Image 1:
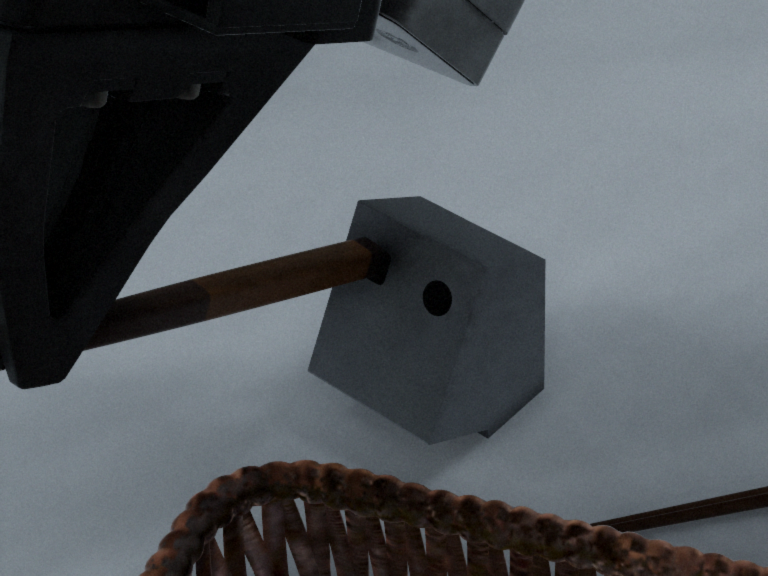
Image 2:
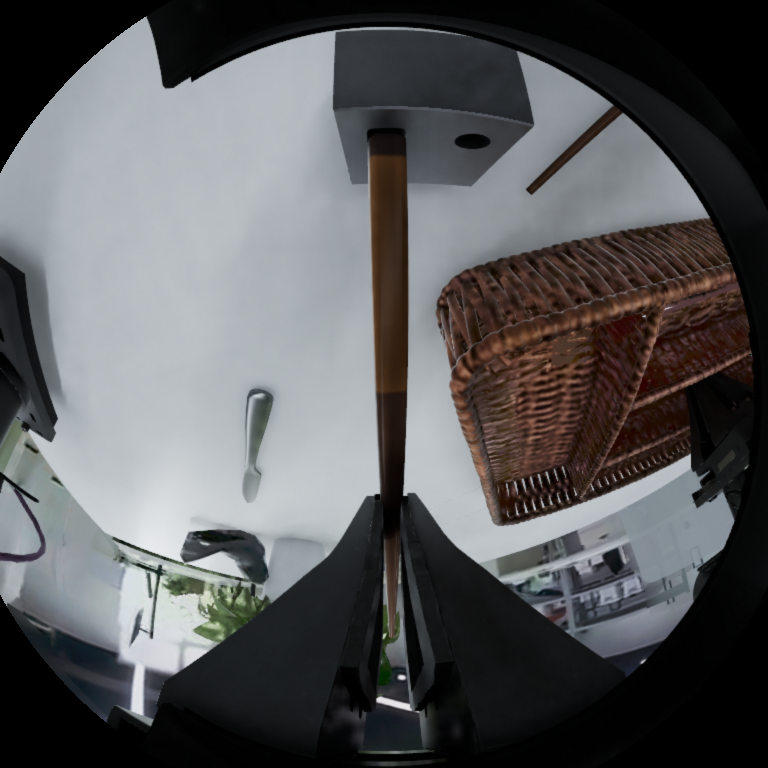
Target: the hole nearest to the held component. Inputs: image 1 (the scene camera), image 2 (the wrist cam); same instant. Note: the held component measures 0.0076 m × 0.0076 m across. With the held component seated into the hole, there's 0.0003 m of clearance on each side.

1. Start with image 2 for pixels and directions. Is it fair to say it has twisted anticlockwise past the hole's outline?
No

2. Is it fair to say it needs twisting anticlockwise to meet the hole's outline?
Yes

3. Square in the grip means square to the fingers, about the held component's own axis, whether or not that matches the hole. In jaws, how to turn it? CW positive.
-6°

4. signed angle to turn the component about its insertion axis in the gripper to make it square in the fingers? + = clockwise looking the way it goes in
-6°

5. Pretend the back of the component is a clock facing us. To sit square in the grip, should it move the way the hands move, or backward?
It should move backward, 6°.

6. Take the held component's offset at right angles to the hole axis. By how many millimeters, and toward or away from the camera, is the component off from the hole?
2 mm toward the camera.

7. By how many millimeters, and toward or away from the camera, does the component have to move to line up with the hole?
2 mm away from the camera.

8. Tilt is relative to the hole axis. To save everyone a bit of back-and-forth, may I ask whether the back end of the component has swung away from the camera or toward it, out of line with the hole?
Away

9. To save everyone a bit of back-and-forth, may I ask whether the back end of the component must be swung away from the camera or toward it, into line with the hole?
Toward

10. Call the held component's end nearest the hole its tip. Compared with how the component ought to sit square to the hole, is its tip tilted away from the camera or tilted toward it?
Toward it
